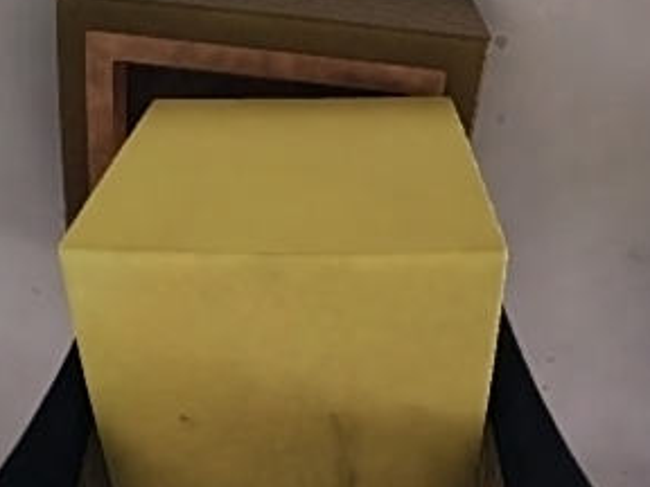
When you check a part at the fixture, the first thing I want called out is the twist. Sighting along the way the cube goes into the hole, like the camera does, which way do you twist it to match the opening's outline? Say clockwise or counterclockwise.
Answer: clockwise

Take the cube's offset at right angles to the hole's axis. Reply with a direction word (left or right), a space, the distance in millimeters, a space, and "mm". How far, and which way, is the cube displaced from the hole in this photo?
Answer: right 12.2 mm

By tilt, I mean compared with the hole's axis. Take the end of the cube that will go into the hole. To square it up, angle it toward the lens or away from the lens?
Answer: Toward the lens

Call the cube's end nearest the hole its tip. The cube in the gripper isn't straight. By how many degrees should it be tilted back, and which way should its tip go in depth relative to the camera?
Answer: 5°, tip toward the camera

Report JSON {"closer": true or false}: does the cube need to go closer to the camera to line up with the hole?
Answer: {"closer": true}
